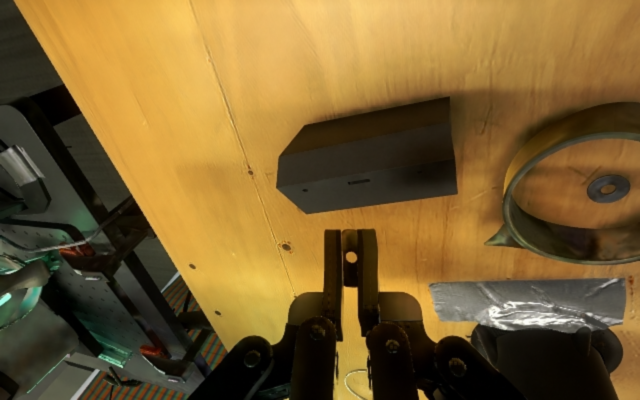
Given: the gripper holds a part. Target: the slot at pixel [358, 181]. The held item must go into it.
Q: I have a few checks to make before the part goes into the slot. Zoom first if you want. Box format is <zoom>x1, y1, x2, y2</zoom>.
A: <zoom>210, 70, 430, 290</zoom>
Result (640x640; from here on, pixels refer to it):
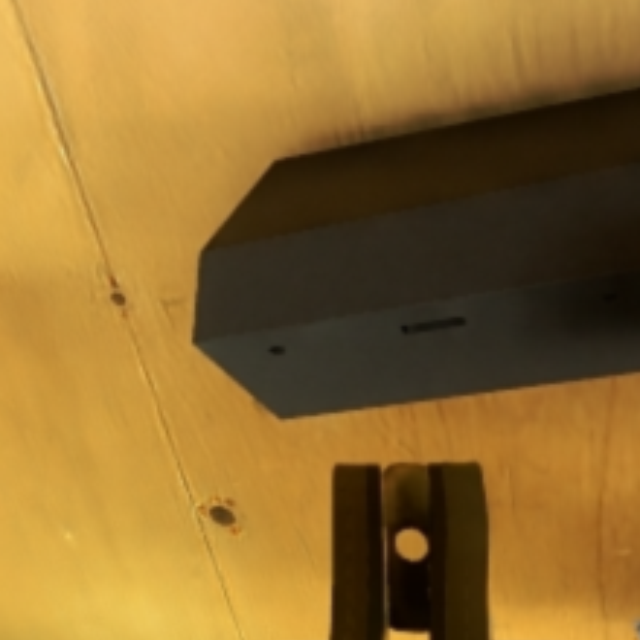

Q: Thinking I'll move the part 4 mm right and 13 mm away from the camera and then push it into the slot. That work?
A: Not yet. Tilt the part's rear end 6° away from the camera, pivoting on its leading end. Roll it 27° counterclockwise, as seen from its rear end. Then make that move, and push it straight in.

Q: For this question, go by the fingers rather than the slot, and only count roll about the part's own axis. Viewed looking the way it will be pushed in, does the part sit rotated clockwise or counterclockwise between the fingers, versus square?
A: clockwise

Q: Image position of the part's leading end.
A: (410, 464)

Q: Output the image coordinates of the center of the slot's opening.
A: (433, 325)

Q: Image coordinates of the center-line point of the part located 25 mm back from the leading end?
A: (412, 626)

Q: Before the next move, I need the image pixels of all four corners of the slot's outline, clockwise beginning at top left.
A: (399, 326), (462, 316), (467, 324), (404, 334)

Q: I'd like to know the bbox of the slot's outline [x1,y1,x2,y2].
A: [399, 316, 467, 334]

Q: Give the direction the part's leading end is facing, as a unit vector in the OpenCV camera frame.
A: [0.04, -0.86, 0.51]

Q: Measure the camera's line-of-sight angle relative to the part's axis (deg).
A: 64°

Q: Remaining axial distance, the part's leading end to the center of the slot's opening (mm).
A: 31 mm

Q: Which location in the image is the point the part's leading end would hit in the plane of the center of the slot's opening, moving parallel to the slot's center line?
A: (407, 290)

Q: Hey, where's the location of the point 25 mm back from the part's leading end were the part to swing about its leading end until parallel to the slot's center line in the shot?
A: (413, 630)
